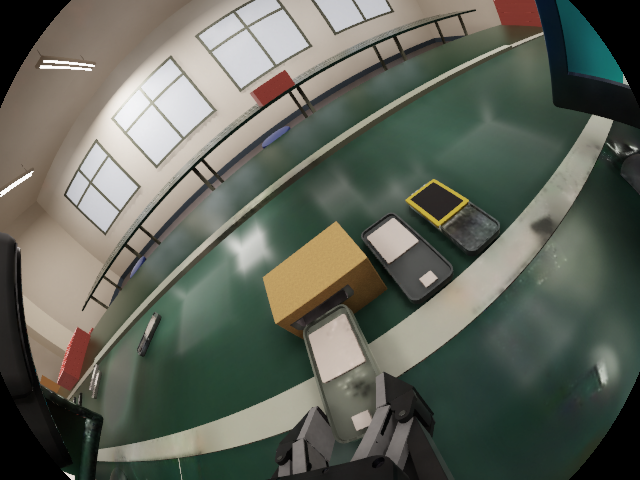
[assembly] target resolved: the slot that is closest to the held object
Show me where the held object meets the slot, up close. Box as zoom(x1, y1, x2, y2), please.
zoom(240, 240, 480, 480)
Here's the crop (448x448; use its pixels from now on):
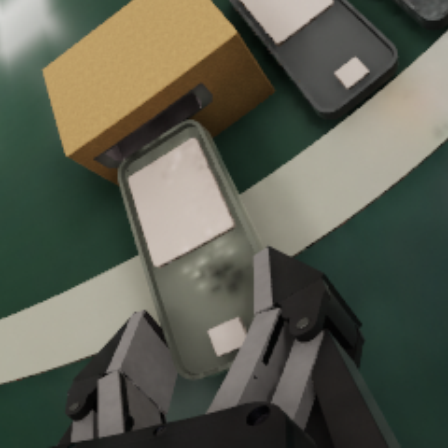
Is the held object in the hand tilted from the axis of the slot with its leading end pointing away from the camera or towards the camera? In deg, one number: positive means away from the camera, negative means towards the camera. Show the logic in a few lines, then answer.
If it were straight, the held object would be seen about 55° from end-on
It's seen about 54° from end-on
Its back end leans 55 - 54 = 1° towards the camera, so its leading end points away from the camera
Final answer: 1
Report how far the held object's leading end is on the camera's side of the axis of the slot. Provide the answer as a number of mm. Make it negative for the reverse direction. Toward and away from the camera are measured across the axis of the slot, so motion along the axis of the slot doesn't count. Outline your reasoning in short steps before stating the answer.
Leading end at (159, 144), slot at (155, 129)
Gap along the axis ≈ 1.5 mm
Pushed straight in, it lands at (158, 142)
Its miss has a component of 12.9 px away from the camera
Scale that way ≈ 1.18 px/mm
Offset = 12.9 / 1.18 = 10.9 mm
Final answer: -10.9
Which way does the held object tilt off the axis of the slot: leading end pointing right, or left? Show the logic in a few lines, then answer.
Leading end at (159, 144)
50 mm back along its center line: (191, 229)
If it were straight, that would be at (200, 226)
The difference has a component of 10.0 px left
At about 2.31 px/mm, that's 10.0 / 2.31 = 4.3 mm
Its back end leans asin(4.3 / 50) = 5° that way, so its leading end points right
Final answer: right
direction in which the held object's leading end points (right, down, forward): [-0.26, -0.53, 0.81]
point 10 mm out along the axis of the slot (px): (162, 144)
